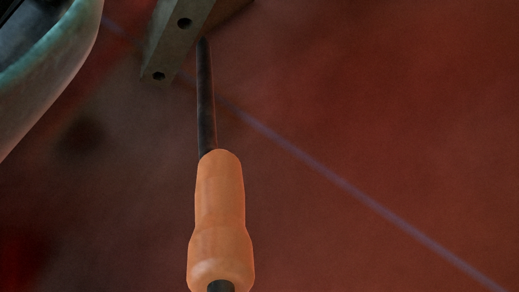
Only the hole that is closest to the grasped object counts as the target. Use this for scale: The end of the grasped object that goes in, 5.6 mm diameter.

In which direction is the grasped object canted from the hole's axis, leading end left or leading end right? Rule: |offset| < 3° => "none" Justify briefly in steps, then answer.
Leading end at [203, 38]
50 mm back along its center line: [203, 109]
If it were straight, that would be at [200, 142]
The difference has a component of 1.3 px right
At about 3.05 px/mm, that's 1.3 / 3.05 = 0.4 mm
Its tail end leans asin(0.4 / 50) = 0° that way
So: none

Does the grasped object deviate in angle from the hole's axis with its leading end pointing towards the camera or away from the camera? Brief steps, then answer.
Leading end at [203, 38]
50 mm back along its center line: [203, 109]
If it were straight, that would be at [200, 142]
The difference has a component of 27.8 px towards the camera
At about 1.78 px/mm, that's 27.8 / 1.78 = 15.6 mm
Its tail end leans asin(15.6 / 50) = 18° that way, so its leading end points away from the camera
So: Away

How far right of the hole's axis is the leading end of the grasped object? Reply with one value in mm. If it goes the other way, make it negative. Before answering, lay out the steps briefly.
Leading end at [203, 38], hole at [185, 23]
Gap along the axis ≈ 4.4 mm
Pushed straight in, it lands at [203, 30]
Its miss has a component of 18.2 px right
Scale that way ≈ 2.55 px/mm
Offset = 18.2 / 2.55 = 7.1 mm
So: 7.1

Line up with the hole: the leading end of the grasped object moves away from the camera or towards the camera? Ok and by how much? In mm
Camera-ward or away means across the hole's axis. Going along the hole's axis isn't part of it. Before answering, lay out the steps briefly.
Leading end at [203, 38], hole at [185, 23]
Gap along the axis ≈ 4.4 mm
Pushed straight in, it lands at [203, 30]
Its miss has a component of 5.0 px away from the camera
Scale that way ≈ 1.88 px/mm
Offset = 5.0 / 1.88 = 2.7 mm
So: Towards, 2.7 mm
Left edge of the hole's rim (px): [177, 23]
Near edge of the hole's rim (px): [185, 17]
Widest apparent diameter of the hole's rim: 16 px
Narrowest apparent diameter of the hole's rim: 12 px
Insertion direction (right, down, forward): [-0.04, -0.83, 0.55]
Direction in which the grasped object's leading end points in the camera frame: [-0.09, -0.62, 0.78]
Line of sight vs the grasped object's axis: 26°
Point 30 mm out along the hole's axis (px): [182, 82]
